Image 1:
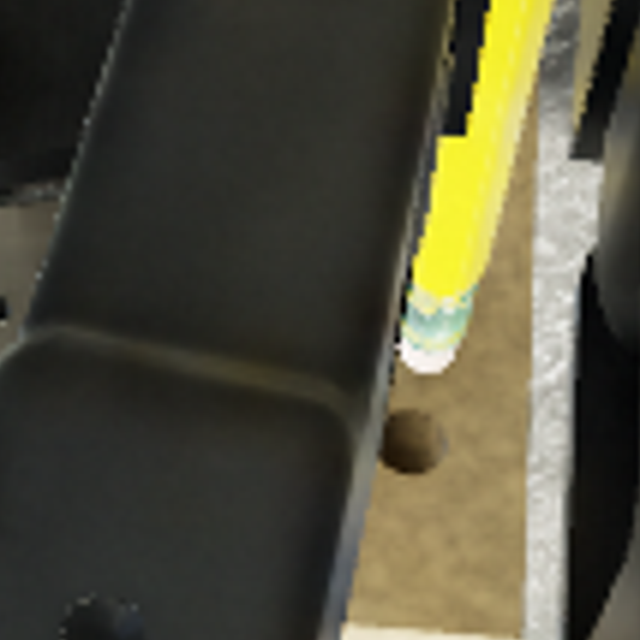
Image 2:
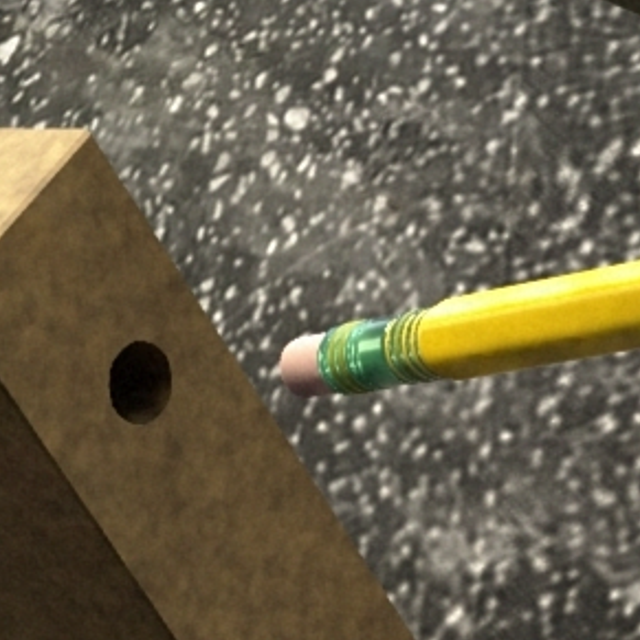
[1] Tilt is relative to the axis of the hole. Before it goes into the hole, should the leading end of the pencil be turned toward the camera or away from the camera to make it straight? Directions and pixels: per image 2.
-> toward

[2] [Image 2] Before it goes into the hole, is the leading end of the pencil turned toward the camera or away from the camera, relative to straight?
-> away

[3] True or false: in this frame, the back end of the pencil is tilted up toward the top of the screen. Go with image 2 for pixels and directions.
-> True

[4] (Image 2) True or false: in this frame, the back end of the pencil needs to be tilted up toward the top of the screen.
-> False

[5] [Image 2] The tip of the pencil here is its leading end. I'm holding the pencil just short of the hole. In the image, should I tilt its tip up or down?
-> Up

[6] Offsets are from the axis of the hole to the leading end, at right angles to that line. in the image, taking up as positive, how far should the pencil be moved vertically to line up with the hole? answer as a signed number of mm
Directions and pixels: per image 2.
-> -3 mm

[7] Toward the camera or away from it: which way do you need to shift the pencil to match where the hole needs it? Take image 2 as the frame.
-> Away

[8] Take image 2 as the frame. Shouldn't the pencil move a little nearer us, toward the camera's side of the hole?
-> No
